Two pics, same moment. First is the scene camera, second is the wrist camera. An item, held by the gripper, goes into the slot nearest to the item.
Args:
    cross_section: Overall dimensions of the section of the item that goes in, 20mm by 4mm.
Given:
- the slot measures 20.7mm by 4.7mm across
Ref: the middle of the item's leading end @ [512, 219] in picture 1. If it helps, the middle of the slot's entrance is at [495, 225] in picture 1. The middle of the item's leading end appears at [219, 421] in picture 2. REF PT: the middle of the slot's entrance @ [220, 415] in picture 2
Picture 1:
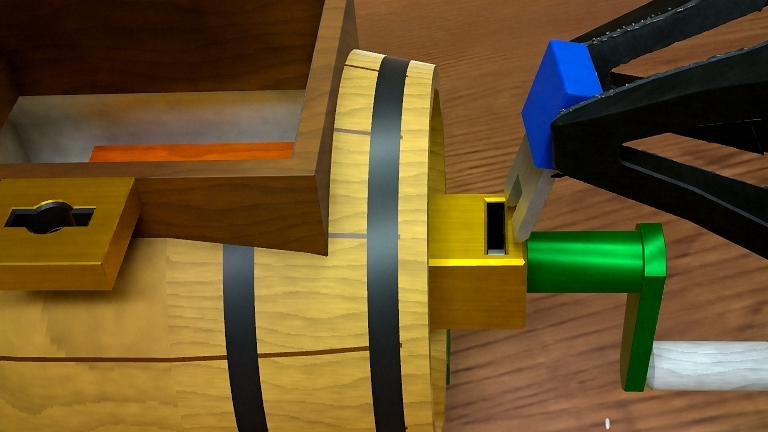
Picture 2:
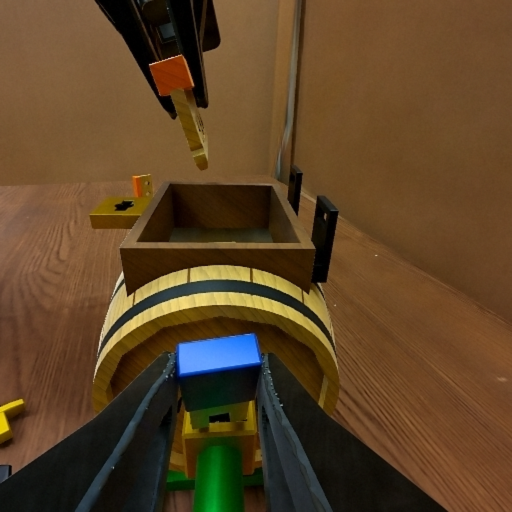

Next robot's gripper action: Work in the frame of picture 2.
Tilt the item's top 17 degrees away from the viewer, pivoting on its leading end. Twist it 7 degrees clockwise, as seen from its top. Shift the item 4.5 mm away from the viewer. Then guide it straight in.
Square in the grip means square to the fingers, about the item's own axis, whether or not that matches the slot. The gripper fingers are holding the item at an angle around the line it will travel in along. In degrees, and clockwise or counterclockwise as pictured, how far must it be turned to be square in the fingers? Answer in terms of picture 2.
10 degrees, clockwise
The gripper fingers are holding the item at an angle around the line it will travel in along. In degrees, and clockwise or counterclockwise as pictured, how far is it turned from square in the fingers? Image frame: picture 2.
10 degrees, counterclockwise
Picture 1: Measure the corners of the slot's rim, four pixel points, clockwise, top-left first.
[485, 199], [505, 198], [506, 253], [486, 253]
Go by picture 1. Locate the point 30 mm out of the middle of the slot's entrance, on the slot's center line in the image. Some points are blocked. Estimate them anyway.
[495, 138]
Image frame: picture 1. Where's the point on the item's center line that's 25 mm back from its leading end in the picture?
[542, 149]
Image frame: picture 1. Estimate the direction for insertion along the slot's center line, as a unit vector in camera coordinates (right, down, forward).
[0.08, 0.73, 0.68]
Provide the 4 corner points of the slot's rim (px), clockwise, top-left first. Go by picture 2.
[192, 410], [246, 407], [247, 420], [191, 423]
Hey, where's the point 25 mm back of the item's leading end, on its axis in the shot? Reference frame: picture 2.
[219, 393]
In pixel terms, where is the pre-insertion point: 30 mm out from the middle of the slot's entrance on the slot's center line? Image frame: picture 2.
[219, 358]
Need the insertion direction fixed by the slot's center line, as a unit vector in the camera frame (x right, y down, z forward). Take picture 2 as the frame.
[-0.05, 0.89, 0.46]
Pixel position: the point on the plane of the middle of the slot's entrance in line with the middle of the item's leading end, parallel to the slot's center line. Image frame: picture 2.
[219, 425]
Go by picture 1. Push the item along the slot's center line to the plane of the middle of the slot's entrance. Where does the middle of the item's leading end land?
[512, 225]
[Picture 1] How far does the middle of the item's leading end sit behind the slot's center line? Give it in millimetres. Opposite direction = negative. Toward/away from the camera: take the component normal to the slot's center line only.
-0.1
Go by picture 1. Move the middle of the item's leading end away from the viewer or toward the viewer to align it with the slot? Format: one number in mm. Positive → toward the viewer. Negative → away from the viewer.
-0.1
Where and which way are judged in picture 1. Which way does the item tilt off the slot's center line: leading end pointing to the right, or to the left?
left
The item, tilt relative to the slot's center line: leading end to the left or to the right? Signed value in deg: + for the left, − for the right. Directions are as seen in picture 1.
17
